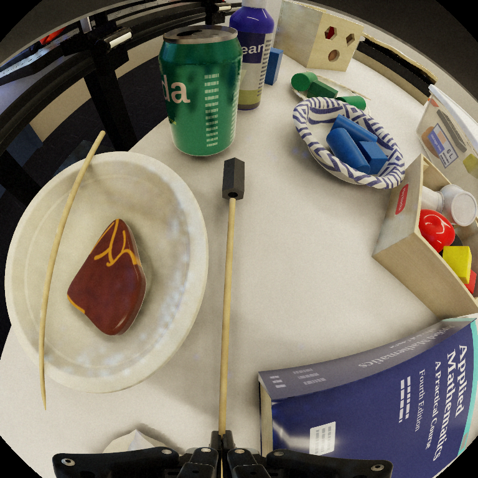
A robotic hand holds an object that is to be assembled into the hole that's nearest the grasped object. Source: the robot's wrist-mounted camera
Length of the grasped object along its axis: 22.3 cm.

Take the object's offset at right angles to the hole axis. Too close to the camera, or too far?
Too close.
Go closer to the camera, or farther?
Farther.
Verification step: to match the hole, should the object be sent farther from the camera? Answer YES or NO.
YES
